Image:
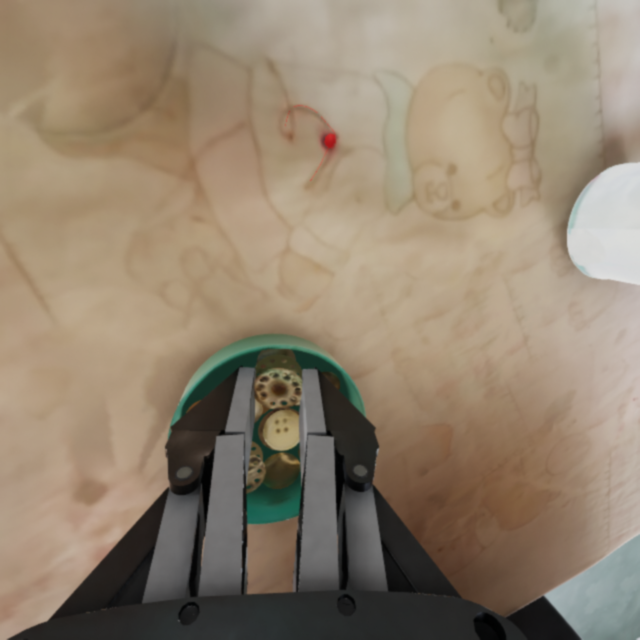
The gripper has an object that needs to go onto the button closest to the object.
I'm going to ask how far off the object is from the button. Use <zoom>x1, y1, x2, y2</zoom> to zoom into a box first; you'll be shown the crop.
<zoom>230, 330, 330, 430</zoom>
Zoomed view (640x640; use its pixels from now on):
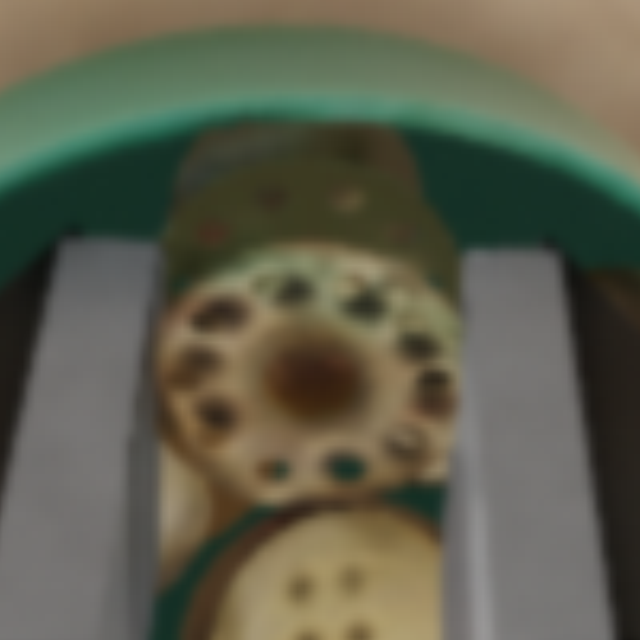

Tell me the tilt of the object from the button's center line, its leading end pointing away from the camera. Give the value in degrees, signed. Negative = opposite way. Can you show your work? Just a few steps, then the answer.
Leading end at (308, 284)
10 mm back along its center line: (304, 376)
If it were straight, that would be at (330, 345)
The difference has a component of 22.2 px farther from the camera
At about 14.43 px/mm, that's 22.2 / 14.43 = 1.5 mm
Its tail end leans asin(1.5 / 10) = 9° that way, so its leading end points closer to the camera
Final answer: -9

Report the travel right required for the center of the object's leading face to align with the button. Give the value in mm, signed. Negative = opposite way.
1.0

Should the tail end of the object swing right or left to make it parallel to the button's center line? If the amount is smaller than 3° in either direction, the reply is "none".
Right

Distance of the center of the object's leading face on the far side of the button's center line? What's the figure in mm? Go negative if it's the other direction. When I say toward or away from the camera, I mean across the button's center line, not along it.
1.6

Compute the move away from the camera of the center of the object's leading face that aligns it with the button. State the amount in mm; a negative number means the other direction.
-1.6
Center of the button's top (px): (299, 215)
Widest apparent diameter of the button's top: 257 px
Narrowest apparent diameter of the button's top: 235 px
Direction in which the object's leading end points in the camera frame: [-0.08, -0.44, 0.89]
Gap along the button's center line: 7.9 mm
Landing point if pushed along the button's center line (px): (293, 241)
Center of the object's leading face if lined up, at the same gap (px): (314, 257)
